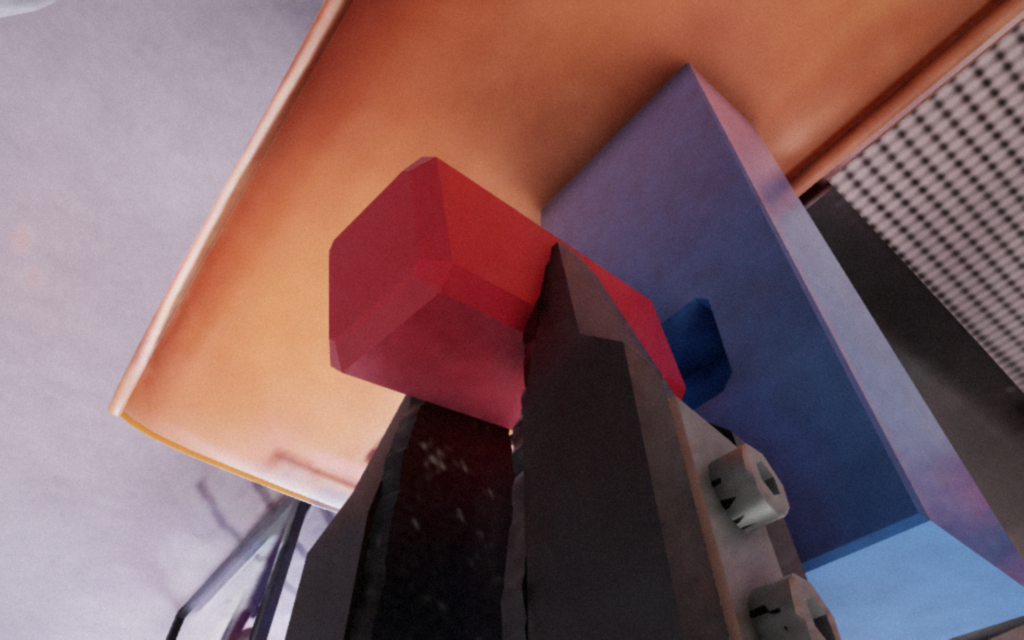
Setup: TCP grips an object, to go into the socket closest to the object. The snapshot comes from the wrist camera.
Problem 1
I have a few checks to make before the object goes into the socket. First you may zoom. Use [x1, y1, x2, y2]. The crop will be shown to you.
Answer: [370, 80, 880, 590]
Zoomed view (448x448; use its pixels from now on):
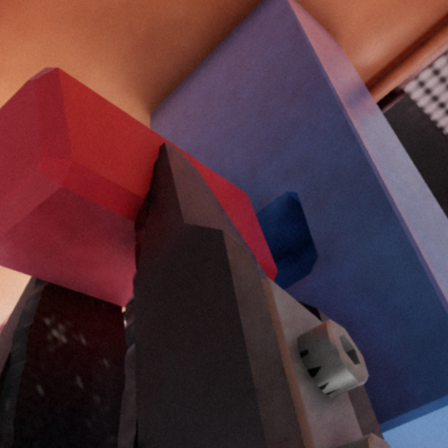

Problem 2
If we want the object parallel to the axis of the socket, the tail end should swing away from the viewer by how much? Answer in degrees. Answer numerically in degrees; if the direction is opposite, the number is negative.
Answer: +17

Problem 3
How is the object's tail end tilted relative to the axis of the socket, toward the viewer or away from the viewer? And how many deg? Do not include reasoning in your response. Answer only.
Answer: 17 degrees toward

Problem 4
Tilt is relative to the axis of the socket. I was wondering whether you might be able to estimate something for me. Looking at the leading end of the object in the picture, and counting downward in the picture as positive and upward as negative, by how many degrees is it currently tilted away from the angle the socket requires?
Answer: -4°

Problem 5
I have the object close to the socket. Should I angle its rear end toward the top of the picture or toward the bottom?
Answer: Top

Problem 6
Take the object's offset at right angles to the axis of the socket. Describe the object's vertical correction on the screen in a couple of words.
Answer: Move it up

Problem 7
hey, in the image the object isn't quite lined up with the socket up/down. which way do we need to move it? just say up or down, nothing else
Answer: up

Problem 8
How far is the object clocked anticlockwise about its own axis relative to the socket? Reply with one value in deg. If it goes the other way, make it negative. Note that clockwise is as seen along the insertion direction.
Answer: -1
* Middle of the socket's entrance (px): (260, 254)
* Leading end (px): (214, 259)
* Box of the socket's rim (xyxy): [214, 184, 321, 327]
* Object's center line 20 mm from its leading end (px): (139, 222)
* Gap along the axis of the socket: 8 mm
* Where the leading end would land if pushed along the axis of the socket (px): (246, 280)
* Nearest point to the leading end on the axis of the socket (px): (229, 232)
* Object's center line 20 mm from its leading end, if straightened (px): (127, 203)
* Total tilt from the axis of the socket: 17 degrees
